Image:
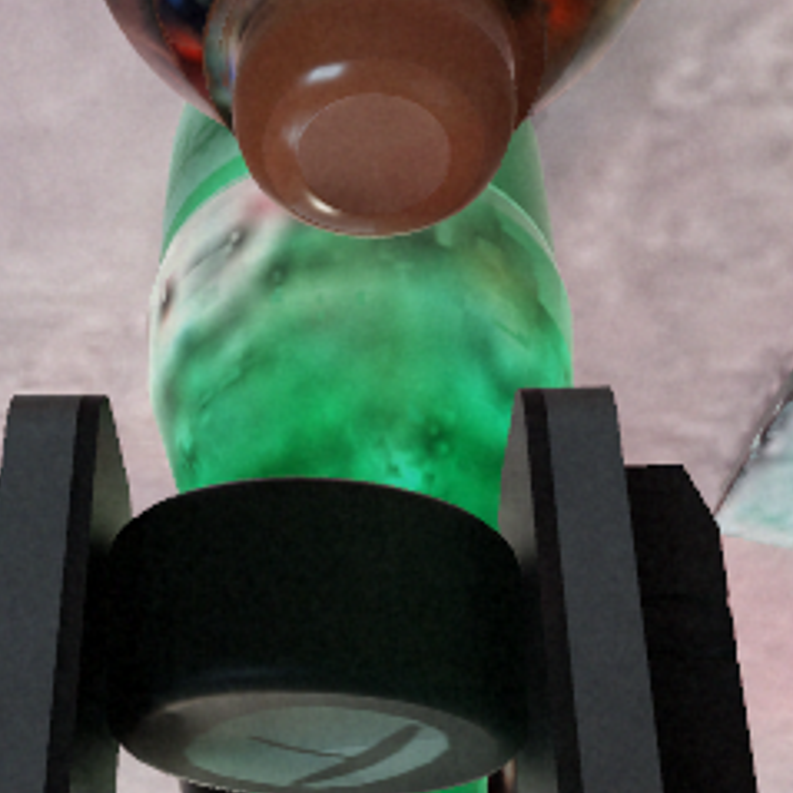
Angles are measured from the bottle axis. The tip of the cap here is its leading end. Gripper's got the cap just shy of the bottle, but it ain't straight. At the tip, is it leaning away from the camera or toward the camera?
Toward
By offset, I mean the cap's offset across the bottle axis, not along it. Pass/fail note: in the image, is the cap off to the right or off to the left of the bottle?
Off to the left
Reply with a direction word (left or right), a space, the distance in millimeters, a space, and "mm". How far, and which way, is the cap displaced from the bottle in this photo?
left 4.8 mm
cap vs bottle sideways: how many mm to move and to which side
4.8 mm, right
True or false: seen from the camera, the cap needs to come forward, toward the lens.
True
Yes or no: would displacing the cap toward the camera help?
Yes
